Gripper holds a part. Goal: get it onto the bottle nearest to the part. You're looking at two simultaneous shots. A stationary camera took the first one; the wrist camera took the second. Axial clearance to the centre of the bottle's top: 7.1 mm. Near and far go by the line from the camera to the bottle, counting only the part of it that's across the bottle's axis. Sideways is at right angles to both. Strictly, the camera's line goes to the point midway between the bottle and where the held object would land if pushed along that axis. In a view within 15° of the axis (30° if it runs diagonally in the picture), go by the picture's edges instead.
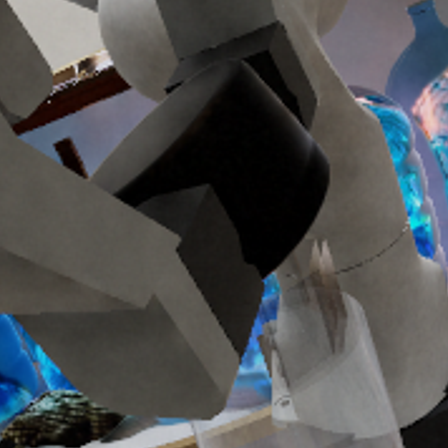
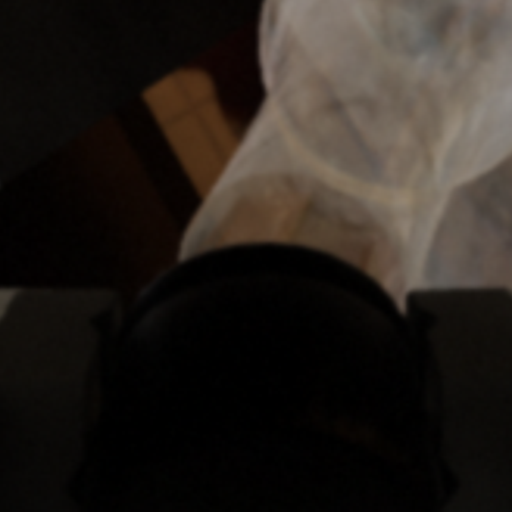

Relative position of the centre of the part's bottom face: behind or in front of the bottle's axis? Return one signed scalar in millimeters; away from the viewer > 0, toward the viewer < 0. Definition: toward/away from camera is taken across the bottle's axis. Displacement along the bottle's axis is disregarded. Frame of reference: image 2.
-3
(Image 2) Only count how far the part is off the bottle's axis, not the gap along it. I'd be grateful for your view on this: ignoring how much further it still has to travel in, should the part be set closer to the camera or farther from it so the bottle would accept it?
farther
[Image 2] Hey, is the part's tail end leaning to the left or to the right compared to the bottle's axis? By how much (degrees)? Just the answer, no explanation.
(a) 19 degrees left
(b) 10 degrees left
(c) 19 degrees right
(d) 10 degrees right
c
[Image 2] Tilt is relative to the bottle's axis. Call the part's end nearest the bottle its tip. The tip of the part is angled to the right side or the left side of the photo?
It is angled to the left side.
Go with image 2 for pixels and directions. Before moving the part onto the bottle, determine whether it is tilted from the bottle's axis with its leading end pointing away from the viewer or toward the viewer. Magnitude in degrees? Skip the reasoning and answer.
toward, 9 degrees
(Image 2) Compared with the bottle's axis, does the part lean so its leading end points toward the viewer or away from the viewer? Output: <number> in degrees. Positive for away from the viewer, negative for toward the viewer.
-9
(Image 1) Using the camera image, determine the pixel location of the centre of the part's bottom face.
[239, 229]
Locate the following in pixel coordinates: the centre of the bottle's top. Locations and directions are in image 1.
[243, 270]
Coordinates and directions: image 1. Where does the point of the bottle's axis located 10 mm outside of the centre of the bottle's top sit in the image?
[220, 207]
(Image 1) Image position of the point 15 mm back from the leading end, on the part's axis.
[164, 150]
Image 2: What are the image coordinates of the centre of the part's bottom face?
[263, 361]
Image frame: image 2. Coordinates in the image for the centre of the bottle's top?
[262, 343]
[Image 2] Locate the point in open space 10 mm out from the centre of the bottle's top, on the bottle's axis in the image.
[236, 401]
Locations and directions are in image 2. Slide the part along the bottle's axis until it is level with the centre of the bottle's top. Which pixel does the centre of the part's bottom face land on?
[280, 322]
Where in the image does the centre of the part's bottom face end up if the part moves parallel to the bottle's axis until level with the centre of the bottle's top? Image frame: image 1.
[255, 275]
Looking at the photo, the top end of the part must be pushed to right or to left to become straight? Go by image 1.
right
